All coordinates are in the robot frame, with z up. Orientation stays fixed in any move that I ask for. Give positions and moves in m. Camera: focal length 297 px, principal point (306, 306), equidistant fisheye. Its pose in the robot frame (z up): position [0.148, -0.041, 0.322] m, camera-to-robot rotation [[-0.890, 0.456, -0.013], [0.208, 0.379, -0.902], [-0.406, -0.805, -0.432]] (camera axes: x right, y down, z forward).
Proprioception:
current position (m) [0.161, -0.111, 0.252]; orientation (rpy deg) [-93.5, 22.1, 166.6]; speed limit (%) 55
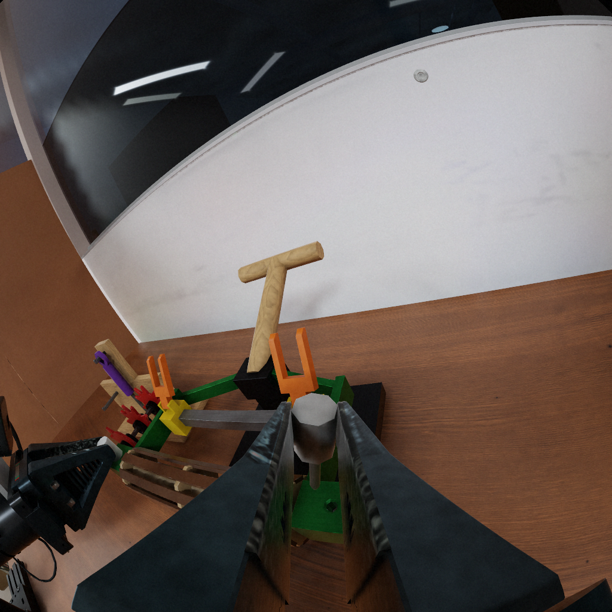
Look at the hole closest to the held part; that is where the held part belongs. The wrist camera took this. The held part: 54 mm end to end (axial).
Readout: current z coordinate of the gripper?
0.252

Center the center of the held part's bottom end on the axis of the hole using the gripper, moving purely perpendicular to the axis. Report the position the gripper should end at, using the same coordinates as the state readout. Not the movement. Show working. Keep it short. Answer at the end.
Now at [0.161, -0.111, 0.252]
Move by [0.000, 0.002, 0.000]
x: 0.161 + 0.000 = 0.161
y: -0.111 + 0.002 = -0.109
z: 0.252 + 0.000 = 0.252
So: [0.161, -0.109, 0.252]

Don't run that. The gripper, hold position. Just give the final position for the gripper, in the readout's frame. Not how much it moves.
[0.161, -0.111, 0.252]
